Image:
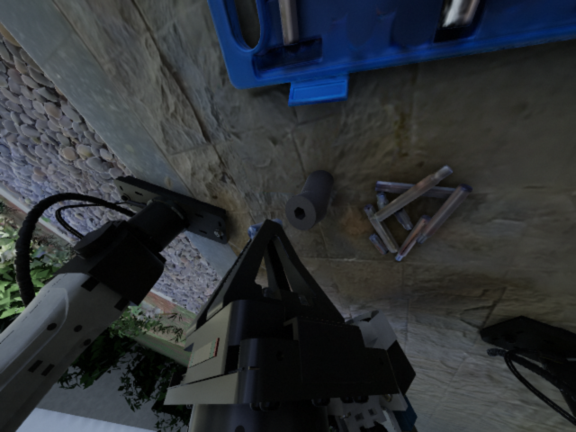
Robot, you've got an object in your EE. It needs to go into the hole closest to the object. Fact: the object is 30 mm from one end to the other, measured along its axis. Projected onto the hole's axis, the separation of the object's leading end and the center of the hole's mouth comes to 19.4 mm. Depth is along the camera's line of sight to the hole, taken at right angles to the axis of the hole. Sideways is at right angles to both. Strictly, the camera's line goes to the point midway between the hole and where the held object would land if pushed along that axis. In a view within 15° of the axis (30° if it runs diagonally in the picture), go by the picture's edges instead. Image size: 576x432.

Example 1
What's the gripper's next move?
Swing the object's tail end 7 deg down in the image, pivoting on its leading end. Shift the object 10 mm towards the camera. Then slide it straight in.
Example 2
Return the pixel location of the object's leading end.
(278, 224)
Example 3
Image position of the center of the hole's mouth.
(299, 213)
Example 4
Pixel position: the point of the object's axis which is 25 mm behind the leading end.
(256, 231)
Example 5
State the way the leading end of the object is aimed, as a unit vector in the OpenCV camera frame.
[0.63, -0.18, 0.76]
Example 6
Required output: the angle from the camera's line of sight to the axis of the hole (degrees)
38 deg
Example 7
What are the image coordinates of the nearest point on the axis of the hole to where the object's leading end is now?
(286, 220)
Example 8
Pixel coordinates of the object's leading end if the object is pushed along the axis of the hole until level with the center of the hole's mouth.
(291, 217)
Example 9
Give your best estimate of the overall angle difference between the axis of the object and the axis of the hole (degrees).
8 deg
